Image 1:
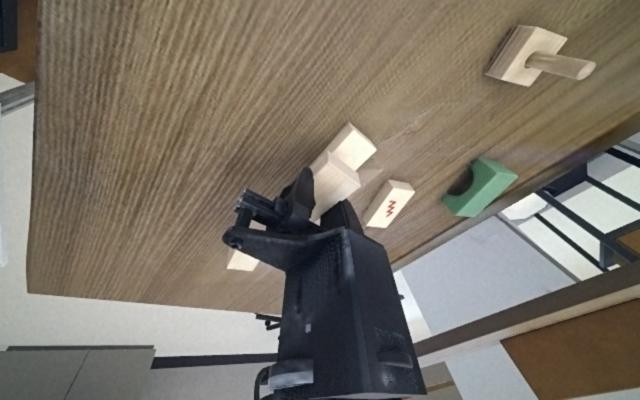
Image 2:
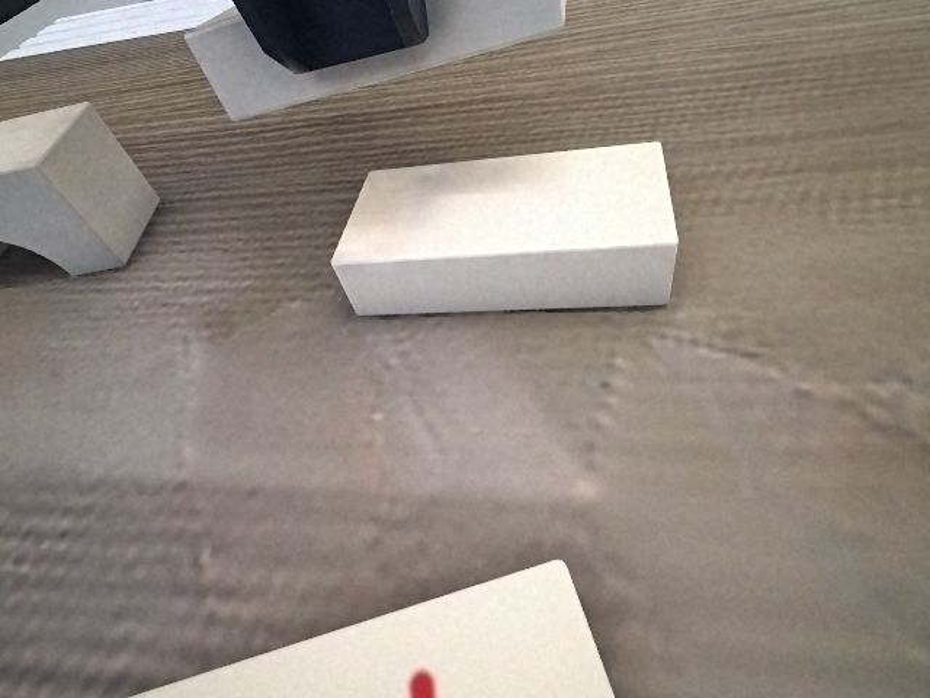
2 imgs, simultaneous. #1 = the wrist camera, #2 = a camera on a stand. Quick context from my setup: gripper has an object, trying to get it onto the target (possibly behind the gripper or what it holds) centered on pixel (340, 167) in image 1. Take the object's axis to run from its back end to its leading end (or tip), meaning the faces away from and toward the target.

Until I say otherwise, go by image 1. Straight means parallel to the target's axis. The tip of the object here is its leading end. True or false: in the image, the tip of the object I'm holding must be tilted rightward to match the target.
False

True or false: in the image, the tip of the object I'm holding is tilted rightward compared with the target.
True

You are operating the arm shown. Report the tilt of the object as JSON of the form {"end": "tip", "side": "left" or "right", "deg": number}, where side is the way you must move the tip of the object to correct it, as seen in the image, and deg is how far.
{"end": "tip", "side": "left", "deg": 9}

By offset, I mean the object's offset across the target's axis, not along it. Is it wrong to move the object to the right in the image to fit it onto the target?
No

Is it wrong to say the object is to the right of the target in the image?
Yes
